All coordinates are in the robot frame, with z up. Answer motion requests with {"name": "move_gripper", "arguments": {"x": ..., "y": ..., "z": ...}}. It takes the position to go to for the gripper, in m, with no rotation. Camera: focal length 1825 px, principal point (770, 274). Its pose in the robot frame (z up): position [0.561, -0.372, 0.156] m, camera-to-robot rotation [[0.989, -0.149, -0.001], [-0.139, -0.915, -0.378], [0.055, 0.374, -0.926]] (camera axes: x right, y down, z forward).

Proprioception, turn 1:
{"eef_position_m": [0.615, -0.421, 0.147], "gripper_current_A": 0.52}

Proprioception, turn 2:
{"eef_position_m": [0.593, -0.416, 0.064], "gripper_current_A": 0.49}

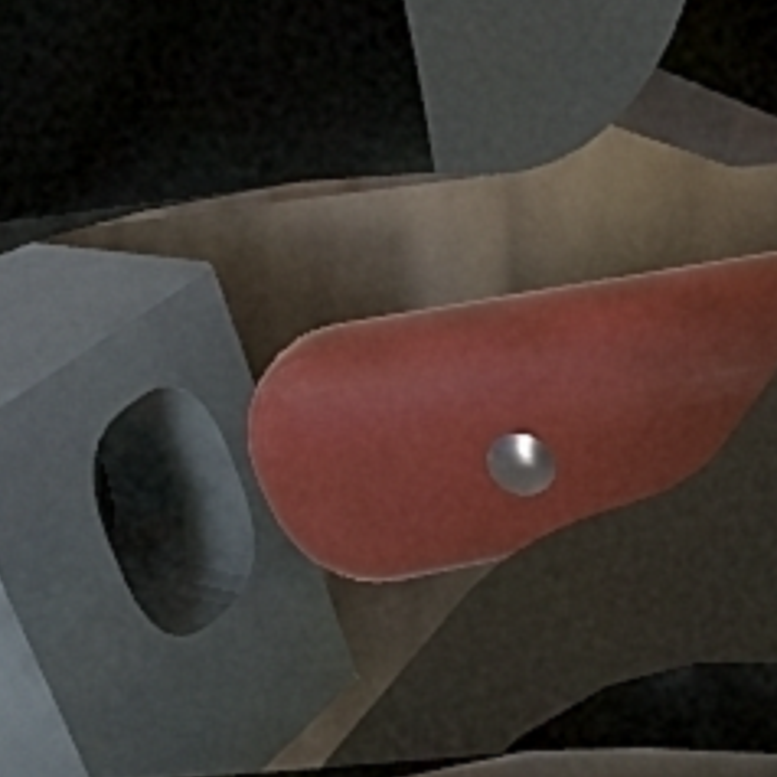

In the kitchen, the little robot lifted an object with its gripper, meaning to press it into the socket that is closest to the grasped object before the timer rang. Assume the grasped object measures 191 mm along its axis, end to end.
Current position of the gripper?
[0.593, -0.416, 0.064]

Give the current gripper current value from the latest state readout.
0.49 A

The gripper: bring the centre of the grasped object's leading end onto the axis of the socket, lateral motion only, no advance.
{"name": "move_gripper", "arguments": {"x": 0.593, "y": -0.421, "z": 0.064}}

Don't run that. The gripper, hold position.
{"name": "move_gripper", "arguments": {"x": 0.593, "y": -0.416, "z": 0.064}}
